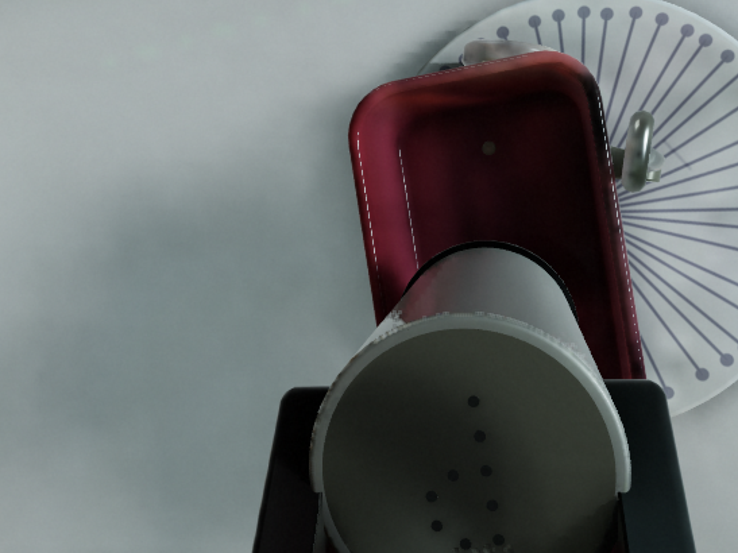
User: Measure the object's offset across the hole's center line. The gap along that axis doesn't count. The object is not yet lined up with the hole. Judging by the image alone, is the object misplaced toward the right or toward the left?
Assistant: Toward the left
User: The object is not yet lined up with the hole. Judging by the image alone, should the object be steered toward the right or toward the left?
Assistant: Toward the right
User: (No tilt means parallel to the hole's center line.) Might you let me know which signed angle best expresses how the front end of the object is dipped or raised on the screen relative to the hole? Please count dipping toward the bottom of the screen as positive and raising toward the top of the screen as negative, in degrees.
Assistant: -2°
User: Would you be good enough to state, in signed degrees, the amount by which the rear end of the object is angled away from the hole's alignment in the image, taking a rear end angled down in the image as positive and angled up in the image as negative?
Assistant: +2°
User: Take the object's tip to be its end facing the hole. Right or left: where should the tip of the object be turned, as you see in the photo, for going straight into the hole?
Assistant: right
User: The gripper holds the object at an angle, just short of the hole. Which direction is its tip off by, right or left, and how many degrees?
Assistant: Left, 8 degrees
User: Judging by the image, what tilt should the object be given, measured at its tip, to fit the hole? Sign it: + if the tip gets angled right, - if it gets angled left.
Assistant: 8°
